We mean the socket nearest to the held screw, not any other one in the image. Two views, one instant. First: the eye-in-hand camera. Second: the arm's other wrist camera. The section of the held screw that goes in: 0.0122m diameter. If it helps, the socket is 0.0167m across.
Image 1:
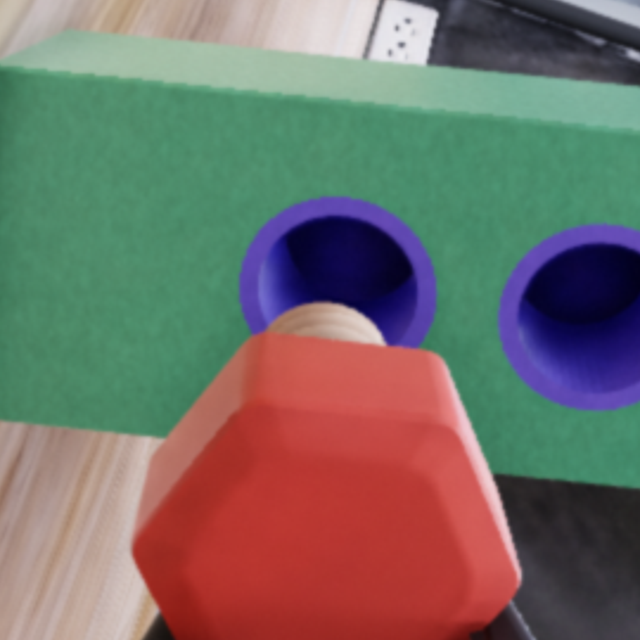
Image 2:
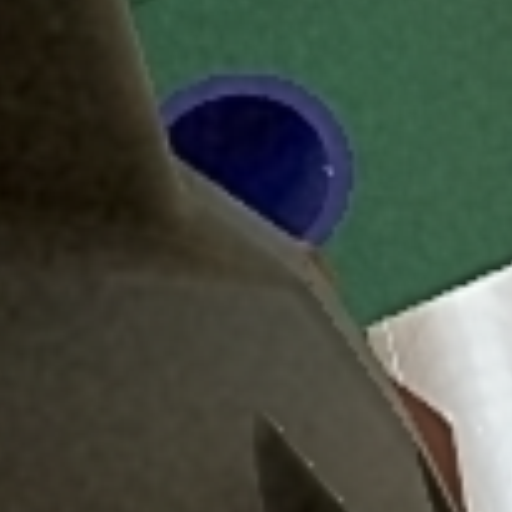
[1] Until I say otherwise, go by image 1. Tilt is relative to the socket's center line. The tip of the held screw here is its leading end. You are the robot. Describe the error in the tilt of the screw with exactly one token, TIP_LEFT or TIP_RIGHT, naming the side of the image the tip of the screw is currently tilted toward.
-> TIP_LEFT
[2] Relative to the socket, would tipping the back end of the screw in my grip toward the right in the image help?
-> No
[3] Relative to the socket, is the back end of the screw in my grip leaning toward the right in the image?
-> Yes
